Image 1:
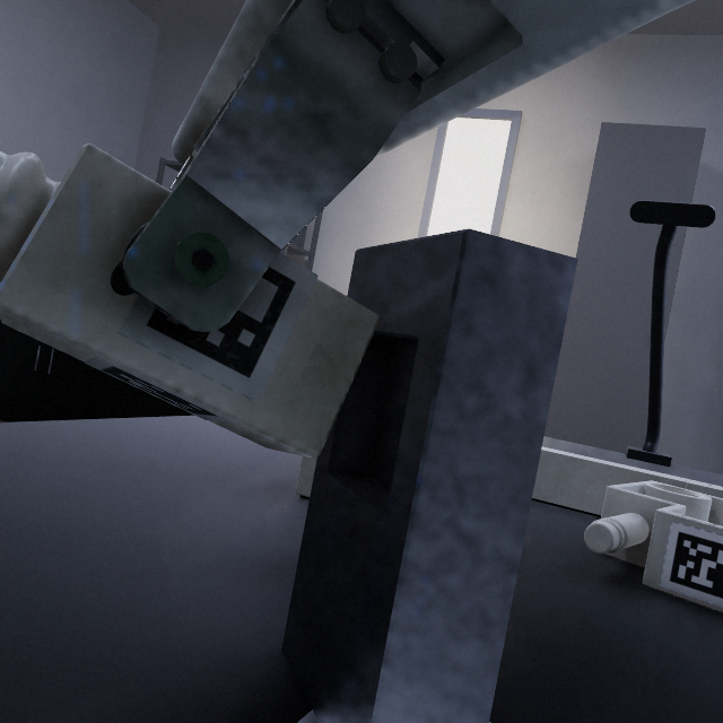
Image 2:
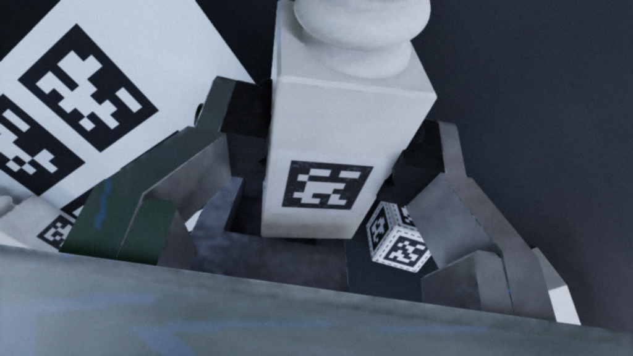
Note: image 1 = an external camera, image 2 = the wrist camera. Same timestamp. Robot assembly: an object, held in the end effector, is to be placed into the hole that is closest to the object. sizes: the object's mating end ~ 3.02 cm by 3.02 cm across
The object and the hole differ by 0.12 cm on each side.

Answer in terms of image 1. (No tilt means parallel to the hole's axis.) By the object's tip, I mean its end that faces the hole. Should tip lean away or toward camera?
toward
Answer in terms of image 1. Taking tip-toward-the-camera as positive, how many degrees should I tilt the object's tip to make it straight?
1.6 degrees
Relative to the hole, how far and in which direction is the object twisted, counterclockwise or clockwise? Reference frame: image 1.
It's twisted 8.7° counterclockwise.
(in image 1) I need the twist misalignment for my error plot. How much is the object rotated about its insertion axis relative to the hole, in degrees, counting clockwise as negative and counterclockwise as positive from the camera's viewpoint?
8.7°
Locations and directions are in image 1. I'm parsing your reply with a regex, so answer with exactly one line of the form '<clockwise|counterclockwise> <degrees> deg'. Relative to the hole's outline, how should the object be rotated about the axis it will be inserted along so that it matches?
clockwise 8.7 deg
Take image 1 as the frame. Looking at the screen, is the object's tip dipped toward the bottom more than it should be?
Yes
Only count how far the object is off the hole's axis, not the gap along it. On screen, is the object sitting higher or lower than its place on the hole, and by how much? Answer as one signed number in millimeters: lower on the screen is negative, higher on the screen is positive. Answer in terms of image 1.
+3.5 mm
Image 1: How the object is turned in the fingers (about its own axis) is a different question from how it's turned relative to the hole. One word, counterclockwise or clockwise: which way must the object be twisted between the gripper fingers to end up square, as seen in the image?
clockwise
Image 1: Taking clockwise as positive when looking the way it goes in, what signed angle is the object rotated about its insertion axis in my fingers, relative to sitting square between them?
-8.6°
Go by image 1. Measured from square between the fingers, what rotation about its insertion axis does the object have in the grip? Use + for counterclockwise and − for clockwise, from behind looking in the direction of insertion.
8.6°
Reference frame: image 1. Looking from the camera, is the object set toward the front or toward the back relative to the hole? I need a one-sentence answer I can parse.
It is set toward the back.
